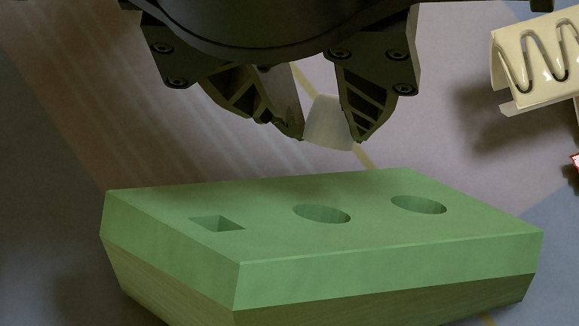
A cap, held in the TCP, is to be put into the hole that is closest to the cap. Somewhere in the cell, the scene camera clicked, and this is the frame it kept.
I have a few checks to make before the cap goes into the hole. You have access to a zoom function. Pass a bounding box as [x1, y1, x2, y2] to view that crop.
[210, 60, 410, 260]
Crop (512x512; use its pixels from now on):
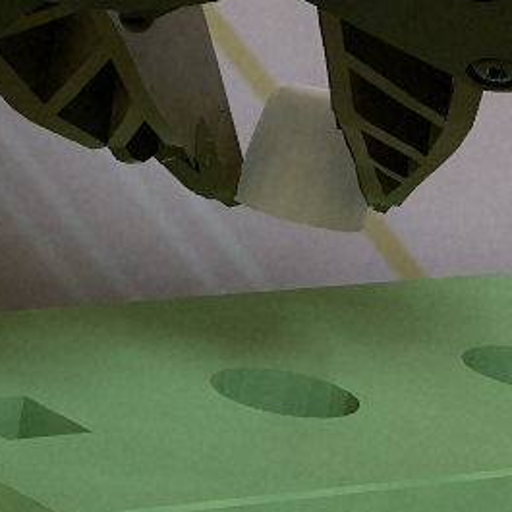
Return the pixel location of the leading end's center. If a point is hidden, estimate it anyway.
(298, 213)
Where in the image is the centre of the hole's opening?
(284, 392)
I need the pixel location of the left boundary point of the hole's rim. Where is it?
(209, 379)
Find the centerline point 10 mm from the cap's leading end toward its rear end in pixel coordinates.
(319, 128)
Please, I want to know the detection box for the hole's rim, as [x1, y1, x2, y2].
[210, 367, 359, 418]
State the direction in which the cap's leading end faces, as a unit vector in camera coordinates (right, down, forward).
[-0.24, 0.96, 0.15]
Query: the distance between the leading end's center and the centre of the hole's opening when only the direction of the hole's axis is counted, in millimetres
21 mm
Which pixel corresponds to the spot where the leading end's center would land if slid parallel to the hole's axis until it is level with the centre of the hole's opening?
(266, 391)
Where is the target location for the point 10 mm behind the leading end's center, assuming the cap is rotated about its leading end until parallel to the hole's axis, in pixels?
(313, 129)
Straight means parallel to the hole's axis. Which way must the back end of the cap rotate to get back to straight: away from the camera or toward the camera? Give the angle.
Toward the camera, 6.8°
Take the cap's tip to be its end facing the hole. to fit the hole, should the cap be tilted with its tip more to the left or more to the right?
right
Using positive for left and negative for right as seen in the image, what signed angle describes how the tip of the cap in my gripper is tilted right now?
3.9°
